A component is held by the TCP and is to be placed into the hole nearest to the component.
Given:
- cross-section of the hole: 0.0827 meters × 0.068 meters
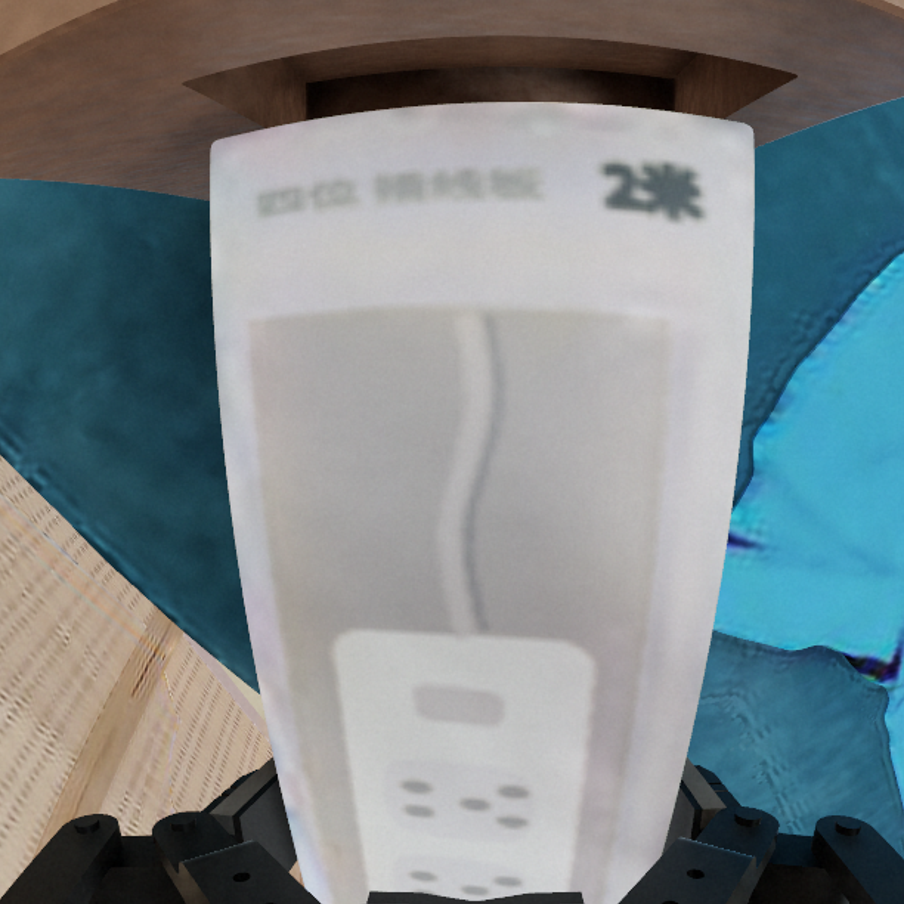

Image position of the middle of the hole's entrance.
(490,100)
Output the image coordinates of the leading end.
(491,159)
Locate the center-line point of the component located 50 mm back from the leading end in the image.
(488,412)
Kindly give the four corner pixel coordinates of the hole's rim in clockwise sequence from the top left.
(178,82), (801,75), (673,149), (309,153)
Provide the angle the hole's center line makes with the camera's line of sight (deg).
74°
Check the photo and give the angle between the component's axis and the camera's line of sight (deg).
73°
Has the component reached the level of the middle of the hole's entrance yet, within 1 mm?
No
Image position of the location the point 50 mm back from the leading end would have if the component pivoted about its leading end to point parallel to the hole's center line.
(494,408)
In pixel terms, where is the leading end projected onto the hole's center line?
(491,155)
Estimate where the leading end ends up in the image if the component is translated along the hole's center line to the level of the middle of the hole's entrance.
(490,106)
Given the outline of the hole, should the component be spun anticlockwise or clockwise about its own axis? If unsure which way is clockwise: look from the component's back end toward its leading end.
Clockwise
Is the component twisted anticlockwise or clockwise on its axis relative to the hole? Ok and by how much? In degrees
Anticlockwise, 6°
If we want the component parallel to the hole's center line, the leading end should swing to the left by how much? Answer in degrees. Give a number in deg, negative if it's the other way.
1
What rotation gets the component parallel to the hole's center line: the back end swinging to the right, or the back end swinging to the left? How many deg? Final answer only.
Right, 1°
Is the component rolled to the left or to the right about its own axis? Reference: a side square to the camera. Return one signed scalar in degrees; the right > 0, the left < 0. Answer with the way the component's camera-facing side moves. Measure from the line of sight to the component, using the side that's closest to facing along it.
-6
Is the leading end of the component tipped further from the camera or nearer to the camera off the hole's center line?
Further
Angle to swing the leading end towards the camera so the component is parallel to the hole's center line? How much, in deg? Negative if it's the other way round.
6
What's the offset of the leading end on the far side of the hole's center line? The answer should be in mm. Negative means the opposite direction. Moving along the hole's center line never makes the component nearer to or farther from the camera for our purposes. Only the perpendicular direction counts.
4.7
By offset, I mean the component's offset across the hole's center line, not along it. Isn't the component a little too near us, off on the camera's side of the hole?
No
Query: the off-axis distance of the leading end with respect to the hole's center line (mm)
4.7 mm
